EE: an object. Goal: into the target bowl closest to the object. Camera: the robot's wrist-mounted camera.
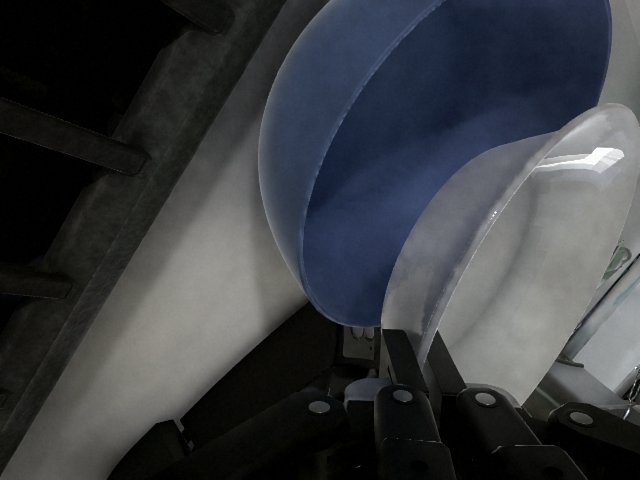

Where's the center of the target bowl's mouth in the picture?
(466, 171)
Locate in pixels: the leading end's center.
(457, 260)
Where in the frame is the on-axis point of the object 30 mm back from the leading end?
(529, 298)
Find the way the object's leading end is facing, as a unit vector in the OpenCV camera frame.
[-0.68, -0.42, 0.60]
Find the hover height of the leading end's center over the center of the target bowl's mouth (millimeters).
28.3 mm
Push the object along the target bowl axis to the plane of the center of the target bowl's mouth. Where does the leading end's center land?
(407, 220)
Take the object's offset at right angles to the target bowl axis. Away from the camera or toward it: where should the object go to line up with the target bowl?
Away from it
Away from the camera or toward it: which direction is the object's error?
Toward the camera.
